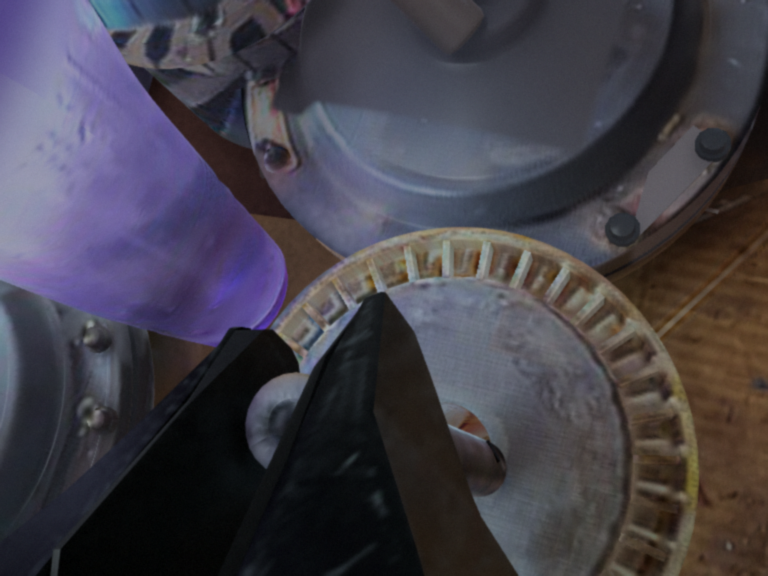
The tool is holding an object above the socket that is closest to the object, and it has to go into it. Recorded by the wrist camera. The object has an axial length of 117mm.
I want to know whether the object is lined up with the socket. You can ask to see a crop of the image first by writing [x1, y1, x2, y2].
[270, 196, 650, 576]
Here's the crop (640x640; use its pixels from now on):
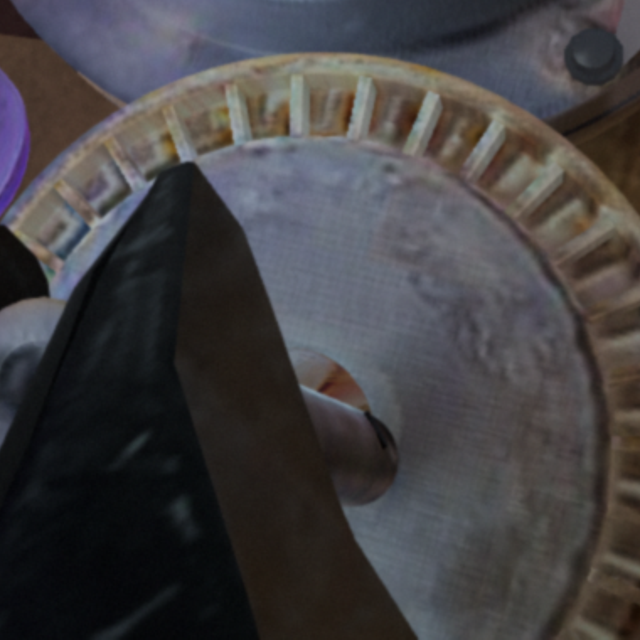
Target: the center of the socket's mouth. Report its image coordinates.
(287, 435)
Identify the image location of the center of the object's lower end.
(351, 458)
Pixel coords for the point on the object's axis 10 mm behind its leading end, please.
(338, 454)
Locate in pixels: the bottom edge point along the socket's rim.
(289, 526)
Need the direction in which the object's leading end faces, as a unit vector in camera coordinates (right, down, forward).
[0.29, 0.25, 0.92]
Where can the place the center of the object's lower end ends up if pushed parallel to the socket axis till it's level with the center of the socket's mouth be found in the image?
(362, 461)
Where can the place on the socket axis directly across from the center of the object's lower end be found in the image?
(273, 430)
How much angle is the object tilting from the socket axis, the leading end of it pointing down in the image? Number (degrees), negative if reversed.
-1
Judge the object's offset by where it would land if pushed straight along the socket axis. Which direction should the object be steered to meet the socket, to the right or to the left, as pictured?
It should be steered to the left.
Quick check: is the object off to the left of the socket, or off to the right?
It's off to the right.
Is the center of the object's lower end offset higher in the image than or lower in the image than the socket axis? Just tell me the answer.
lower
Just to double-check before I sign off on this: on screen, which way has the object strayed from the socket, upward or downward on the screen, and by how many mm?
Downward, 4.3 mm
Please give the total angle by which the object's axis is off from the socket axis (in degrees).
1
